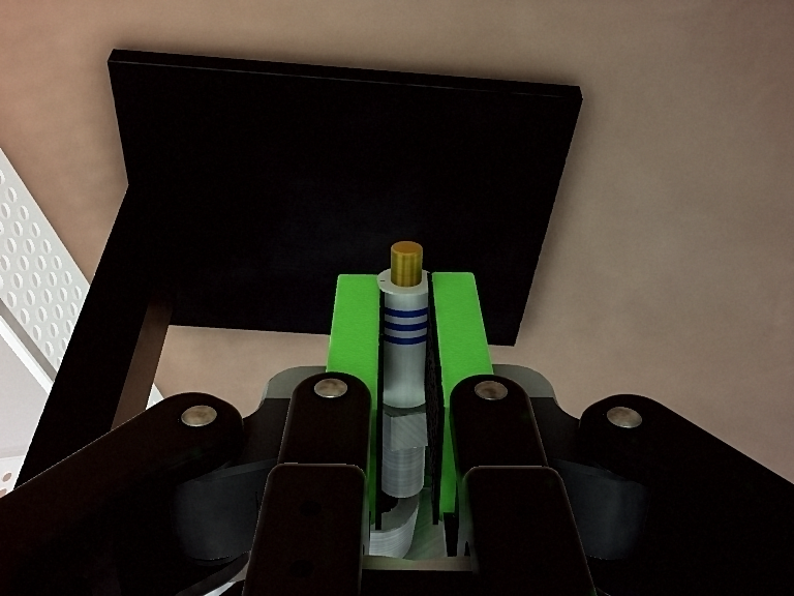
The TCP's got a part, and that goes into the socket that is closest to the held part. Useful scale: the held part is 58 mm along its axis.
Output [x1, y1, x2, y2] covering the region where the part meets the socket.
[280, 340, 500, 560]
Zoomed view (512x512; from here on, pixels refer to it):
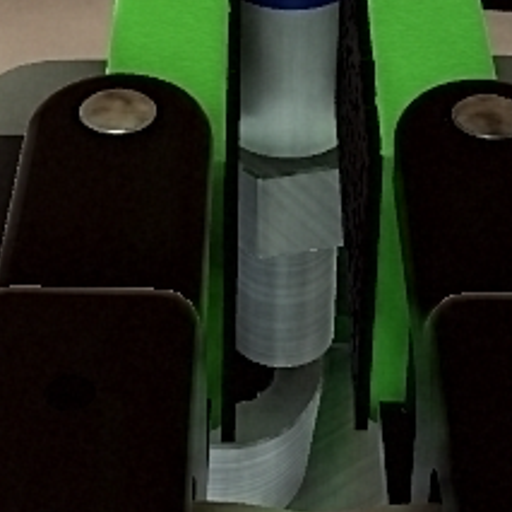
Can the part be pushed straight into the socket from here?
Not yet. Tilt the part's back end 5 degrees right and 14 degrees to the near side, pivoting on its leading end. Shift the part 5.3 mm left. Then guide it straight in.
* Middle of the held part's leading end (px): (281, 334)
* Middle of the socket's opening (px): (223, 355)
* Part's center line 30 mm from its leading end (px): (287, 70)
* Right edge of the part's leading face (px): (333, 337)
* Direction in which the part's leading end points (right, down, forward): [-0.02, 0.88, 0.48]
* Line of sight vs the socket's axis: 33 degrees
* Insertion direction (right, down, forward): [-0.09, 0.72, 0.69]
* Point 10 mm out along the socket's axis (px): (230, 294)
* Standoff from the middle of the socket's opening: 4.4 mm
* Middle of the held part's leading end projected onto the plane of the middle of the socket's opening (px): (277, 360)
